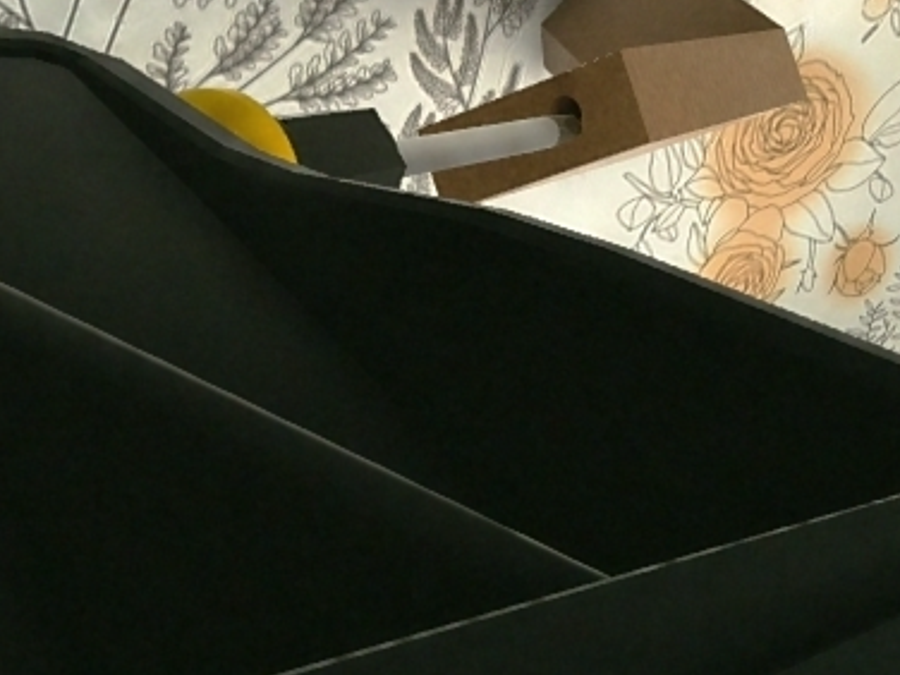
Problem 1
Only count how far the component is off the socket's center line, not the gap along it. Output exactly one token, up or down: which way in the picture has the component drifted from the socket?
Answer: down
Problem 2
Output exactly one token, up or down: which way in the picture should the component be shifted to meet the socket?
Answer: up
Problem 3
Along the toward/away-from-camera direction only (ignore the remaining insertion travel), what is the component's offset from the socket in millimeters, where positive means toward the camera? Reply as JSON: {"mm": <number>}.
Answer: {"mm": 3.6}
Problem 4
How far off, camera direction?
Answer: 3.6 mm too close to the camera.
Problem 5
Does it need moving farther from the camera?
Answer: Yes.
